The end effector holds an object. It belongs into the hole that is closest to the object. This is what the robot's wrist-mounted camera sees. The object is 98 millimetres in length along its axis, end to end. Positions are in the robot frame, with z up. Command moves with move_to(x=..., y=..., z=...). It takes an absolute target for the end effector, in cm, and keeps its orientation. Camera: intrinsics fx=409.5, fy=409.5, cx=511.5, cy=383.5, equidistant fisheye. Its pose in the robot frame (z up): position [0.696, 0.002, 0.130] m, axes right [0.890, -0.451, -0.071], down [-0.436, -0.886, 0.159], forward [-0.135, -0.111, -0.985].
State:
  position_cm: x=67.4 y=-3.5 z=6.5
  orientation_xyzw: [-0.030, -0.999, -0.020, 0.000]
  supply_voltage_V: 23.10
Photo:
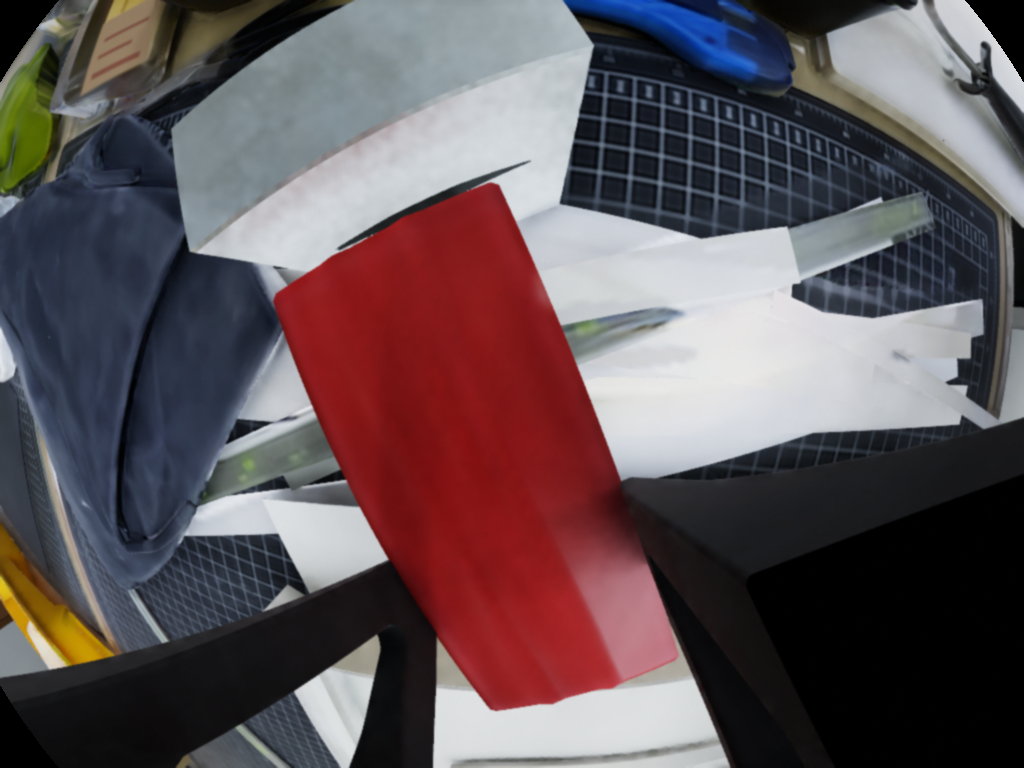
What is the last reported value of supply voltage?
23.10 V

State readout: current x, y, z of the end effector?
x=67.4 y=-3.5 z=6.5

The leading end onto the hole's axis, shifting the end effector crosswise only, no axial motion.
move_to(x=68.2, y=-3.6, z=4.8)
